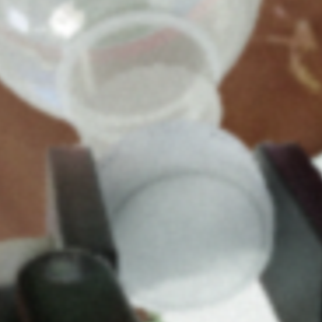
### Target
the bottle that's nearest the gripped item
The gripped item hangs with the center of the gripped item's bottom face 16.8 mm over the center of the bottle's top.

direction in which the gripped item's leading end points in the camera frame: [-0.05, -0.39, 0.92]
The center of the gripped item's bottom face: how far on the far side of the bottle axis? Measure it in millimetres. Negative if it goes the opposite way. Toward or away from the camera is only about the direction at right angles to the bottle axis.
+2
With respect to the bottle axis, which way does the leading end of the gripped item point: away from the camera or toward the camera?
away
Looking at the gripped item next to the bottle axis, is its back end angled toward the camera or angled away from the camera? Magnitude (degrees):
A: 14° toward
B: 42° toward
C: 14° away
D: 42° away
A
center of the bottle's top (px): (150, 121)
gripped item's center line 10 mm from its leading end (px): (183, 235)
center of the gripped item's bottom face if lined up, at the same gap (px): (169, 191)
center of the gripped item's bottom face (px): (172, 200)
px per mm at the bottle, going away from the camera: 4.4
